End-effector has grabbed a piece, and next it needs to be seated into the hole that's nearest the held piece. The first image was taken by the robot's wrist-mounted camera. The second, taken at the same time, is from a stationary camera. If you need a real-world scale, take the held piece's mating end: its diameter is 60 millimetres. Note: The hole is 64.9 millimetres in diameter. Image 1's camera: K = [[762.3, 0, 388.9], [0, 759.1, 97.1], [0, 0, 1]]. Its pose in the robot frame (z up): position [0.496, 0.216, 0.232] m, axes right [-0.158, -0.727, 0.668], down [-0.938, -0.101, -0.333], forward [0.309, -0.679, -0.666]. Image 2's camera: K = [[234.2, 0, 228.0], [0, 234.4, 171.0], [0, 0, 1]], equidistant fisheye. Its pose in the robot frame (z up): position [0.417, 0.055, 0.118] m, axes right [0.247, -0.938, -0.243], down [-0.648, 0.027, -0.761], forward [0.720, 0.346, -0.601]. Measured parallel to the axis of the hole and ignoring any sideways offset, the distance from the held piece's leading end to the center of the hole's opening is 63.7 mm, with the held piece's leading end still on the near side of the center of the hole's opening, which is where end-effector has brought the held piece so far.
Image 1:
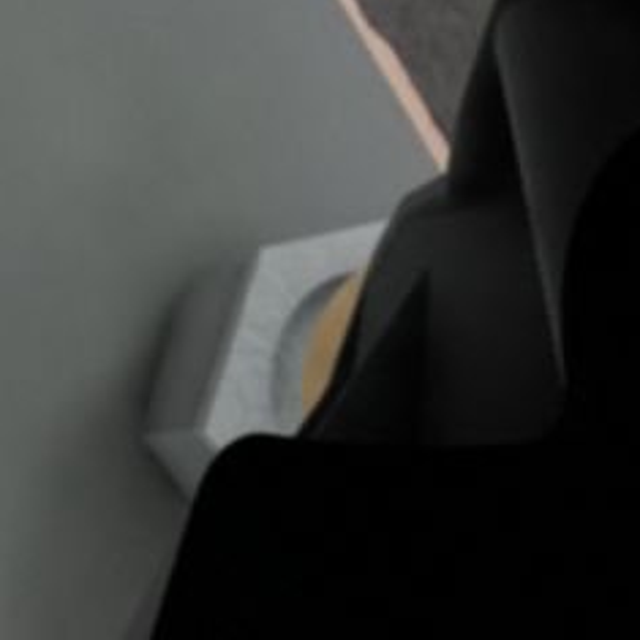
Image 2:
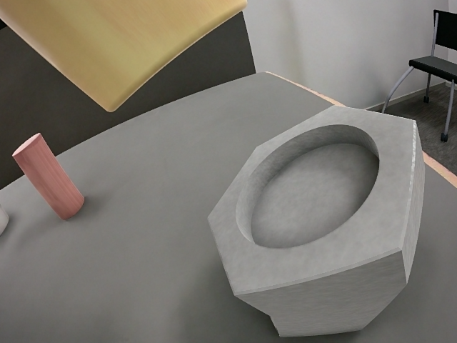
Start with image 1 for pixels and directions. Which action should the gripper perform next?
Swing the piece's back end 3 degrees toward the top of the picture and 5 degrees to the near side, pivoting on its leading end. Move the piece 1.8 mm toward the top of the picture and 8.6 mm to the far side. Then push it straight in.
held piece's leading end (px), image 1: [430, 385]
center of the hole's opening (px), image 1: [380, 379]
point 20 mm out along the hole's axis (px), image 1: [402, 377]
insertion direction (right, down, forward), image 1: [-0.30, 0.34, 0.89]
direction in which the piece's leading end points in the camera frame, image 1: [-0.38, 0.28, 0.88]
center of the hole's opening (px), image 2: [300, 176]
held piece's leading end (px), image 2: [177, 56]
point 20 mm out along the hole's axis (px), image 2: [274, 138]
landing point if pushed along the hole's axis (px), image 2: [281, 184]
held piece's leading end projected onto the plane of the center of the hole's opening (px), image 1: [352, 386]
